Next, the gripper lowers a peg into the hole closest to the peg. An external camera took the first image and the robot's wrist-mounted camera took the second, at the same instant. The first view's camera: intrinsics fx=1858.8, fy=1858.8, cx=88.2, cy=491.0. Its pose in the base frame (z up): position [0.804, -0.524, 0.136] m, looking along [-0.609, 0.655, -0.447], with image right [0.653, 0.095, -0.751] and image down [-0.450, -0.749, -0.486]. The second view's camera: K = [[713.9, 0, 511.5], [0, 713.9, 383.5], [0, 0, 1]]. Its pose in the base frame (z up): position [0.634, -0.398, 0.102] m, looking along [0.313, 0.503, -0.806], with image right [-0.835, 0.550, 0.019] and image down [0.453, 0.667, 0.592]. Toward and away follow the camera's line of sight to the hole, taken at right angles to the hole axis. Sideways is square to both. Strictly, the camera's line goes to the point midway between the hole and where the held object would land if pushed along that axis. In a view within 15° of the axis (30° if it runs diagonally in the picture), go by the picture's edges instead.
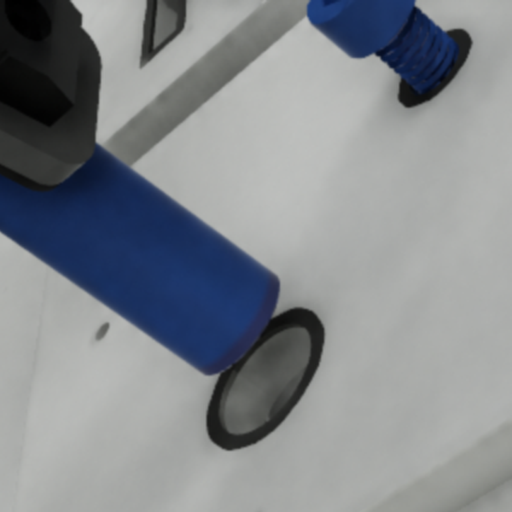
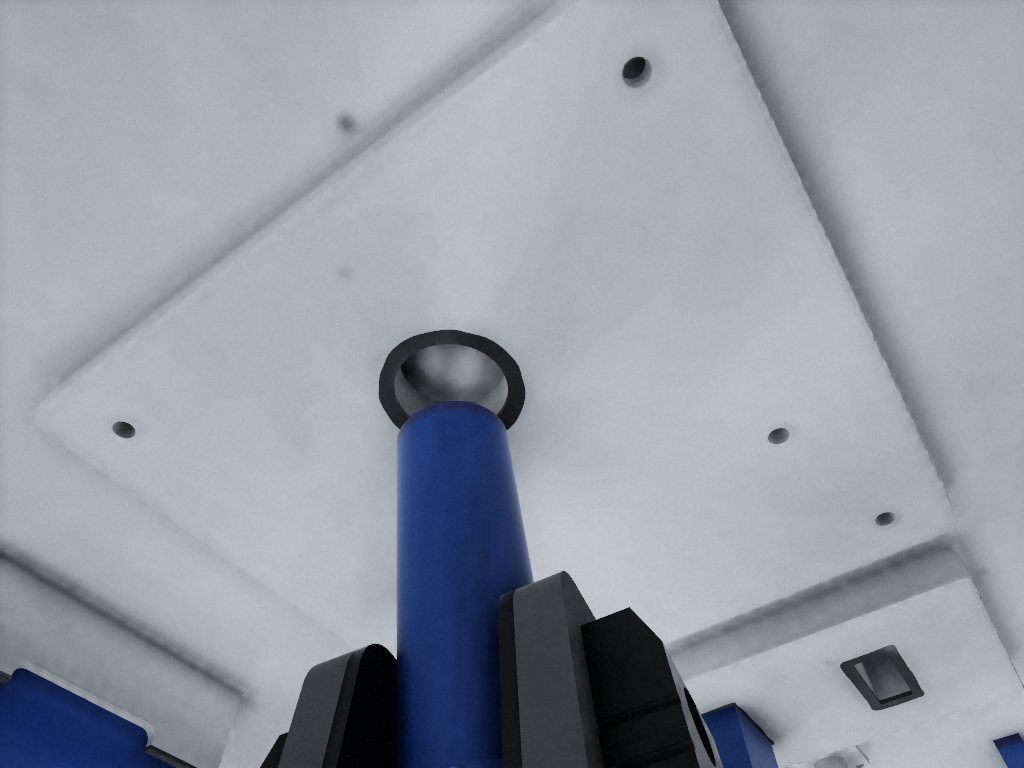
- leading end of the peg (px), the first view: (241,326)
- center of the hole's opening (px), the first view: (264,378)
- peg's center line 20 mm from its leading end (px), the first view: (123,240)
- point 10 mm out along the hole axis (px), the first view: (209,339)
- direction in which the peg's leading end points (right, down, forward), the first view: [0.78, 0.52, 0.34]
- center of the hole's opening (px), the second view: (450,391)
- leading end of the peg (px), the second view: (452,441)
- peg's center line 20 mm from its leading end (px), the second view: (462,550)
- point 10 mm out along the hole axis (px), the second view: (447,435)
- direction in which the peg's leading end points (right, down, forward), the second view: [-0.13, -0.62, 0.78]
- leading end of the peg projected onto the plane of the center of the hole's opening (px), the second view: (454,413)
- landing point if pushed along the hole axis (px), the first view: (276,351)
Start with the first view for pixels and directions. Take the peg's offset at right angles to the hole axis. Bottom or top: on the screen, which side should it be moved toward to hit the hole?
bottom
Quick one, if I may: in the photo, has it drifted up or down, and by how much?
Up, 3.8 mm
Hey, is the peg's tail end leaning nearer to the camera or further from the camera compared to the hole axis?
further
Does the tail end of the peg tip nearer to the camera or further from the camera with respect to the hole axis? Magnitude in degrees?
7 degrees further
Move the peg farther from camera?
No
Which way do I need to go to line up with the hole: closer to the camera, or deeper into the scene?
Closer to the camera.
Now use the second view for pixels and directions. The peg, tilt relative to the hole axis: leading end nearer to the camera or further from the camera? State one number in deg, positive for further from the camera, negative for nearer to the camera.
-1
